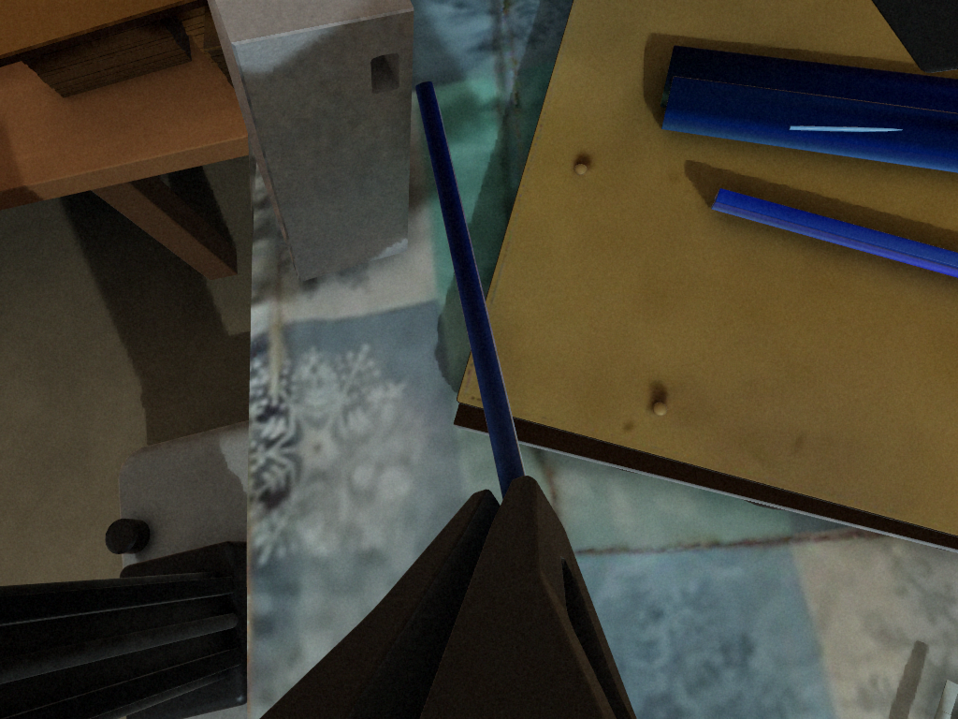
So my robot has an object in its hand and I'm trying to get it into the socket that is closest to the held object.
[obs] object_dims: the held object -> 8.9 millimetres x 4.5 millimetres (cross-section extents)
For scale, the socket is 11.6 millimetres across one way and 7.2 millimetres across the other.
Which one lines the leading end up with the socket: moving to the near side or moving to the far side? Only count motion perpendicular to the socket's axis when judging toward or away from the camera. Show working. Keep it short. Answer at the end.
Leading end at (427, 96), socket at (385, 73)
Gap along the axis ≈ 6.1 mm
Pushed straight in, it lands at (418, 78)
Its miss has a component of 19.5 px to the far side
Scale that way ≈ 2.95 px/mm
Offset = 19.5 / 2.95 = 6.6 mm
=> near side
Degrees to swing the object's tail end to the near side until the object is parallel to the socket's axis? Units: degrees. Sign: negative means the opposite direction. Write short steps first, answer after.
If it were straight, the object would be seen about 50° from end-on
It's seen about 39° from end-on
Its tail end leans 50 - 39 = 11° to the near side, so its leading end points to the far side
=> -11
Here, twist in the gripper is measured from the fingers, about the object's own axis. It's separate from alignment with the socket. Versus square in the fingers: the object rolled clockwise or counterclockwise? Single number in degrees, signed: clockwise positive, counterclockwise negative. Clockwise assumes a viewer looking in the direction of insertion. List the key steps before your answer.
Across its leading end, its midline runs from (418, 98) to (435, 93)
Square in the fingers, that would run from (419, 100) to (435, 92)
So it's rolled about 15° clockwise
=> 15
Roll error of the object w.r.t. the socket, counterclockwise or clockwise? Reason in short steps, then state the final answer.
Across its leading end, its midline runs from (418, 98) to (435, 93)
Matched to the socket, that would run from (418, 96) to (436, 95)
So it's rolled about 15° counterclockwise
=> counterclockwise
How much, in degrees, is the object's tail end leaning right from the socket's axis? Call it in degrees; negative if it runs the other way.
-9
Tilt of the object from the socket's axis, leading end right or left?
right
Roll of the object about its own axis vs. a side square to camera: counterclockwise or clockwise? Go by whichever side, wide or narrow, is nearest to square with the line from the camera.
counterclockwise
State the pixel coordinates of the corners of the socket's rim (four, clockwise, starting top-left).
(370, 57), (399, 51), (399, 88), (372, 94)
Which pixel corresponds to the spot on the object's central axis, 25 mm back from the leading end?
(443, 168)
